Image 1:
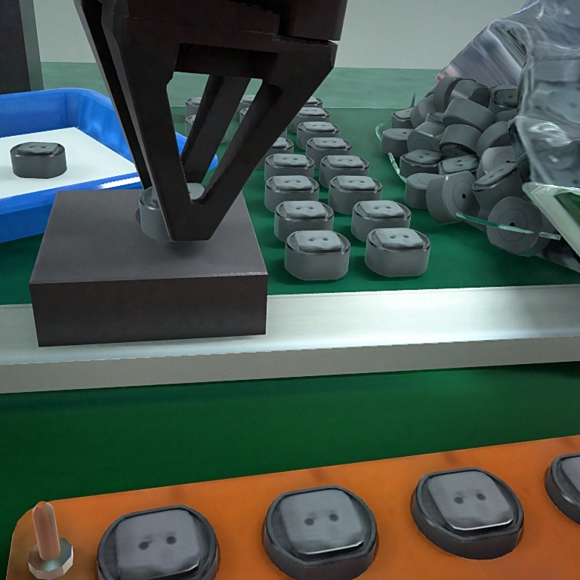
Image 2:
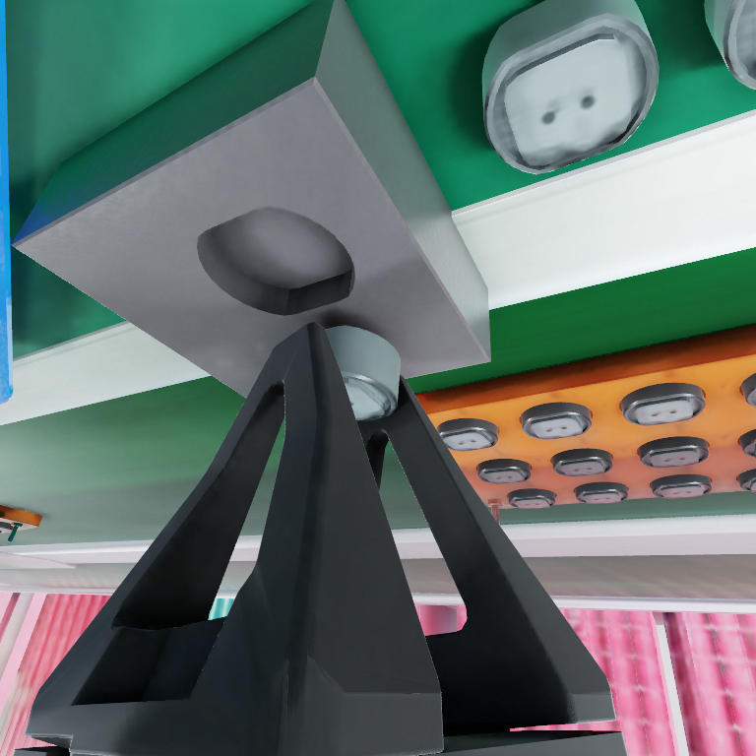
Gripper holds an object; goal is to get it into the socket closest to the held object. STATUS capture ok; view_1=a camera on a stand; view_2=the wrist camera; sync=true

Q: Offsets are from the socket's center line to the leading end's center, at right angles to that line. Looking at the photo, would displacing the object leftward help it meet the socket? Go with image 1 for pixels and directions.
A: Yes
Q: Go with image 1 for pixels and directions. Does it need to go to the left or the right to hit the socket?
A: left
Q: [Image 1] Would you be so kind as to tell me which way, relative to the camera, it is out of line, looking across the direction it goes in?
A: Toward the camera
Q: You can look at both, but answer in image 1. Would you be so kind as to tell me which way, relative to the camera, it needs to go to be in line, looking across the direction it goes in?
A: Away from the camera
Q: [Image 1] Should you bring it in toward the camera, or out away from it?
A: Out away from it
